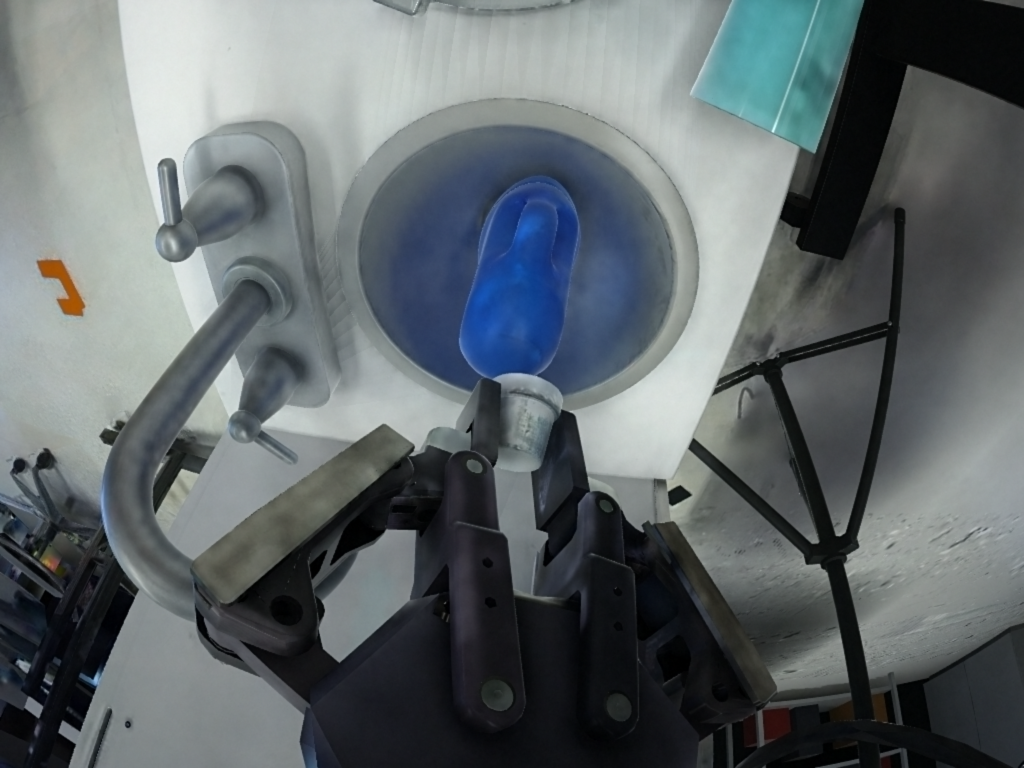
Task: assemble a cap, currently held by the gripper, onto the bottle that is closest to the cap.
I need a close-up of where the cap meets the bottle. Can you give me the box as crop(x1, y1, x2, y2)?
crop(420, 300, 640, 520)
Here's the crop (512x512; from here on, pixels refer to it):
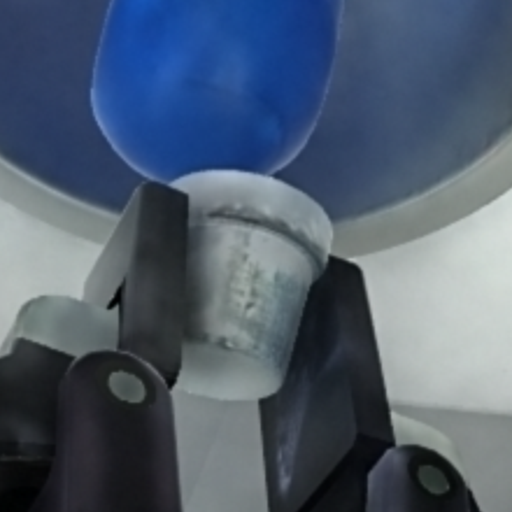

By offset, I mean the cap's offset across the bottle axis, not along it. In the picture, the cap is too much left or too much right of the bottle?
Too much right

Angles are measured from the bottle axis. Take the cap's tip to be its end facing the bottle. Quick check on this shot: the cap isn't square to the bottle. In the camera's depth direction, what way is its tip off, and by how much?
Toward the camera, 16°

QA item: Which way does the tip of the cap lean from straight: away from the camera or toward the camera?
The tip leans 16° toward the camera.
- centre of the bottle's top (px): [204, 128]
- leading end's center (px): [244, 219]
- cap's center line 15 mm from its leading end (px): [225, 311]
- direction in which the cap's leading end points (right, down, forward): [0.19, -0.83, 0.53]

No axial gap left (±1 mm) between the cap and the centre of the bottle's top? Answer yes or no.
no
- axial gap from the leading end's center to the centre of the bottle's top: 19.9 mm
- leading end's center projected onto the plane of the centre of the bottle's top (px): [255, 132]
